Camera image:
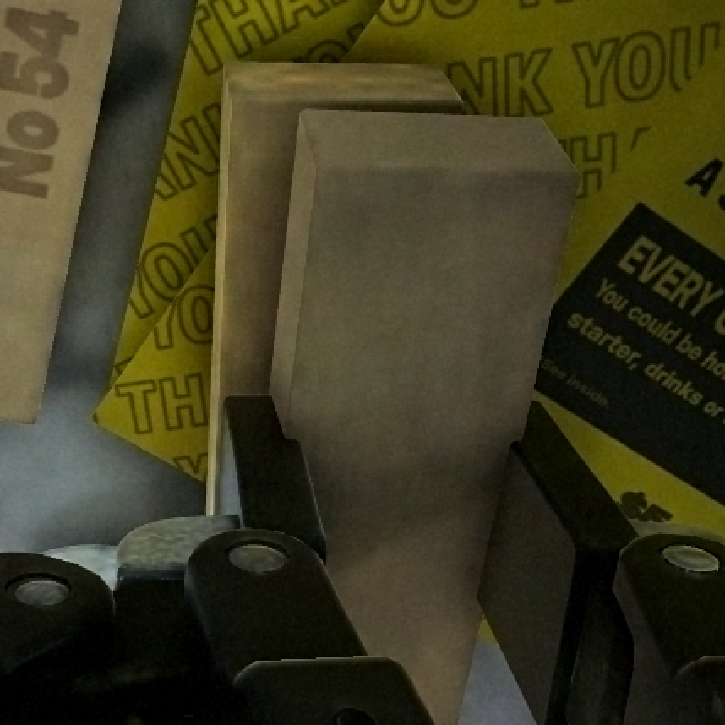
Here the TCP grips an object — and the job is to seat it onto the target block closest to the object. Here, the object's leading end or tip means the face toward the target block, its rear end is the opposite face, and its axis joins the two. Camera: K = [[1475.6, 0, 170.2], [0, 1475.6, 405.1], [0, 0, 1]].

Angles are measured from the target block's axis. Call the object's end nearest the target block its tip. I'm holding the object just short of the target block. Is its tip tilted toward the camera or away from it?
Toward the camera.
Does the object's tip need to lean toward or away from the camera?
It needs to lean away from the camera.
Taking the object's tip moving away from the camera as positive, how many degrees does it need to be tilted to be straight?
4.2°
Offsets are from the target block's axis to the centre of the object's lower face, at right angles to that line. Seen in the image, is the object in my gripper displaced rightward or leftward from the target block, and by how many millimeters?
Rightward, 5 mm
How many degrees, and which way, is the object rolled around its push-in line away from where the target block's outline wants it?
1.8° clockwise.
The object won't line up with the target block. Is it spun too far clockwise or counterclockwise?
It's spun 1.8° too far clockwise.
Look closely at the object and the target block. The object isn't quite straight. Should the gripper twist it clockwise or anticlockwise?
anticlockwise
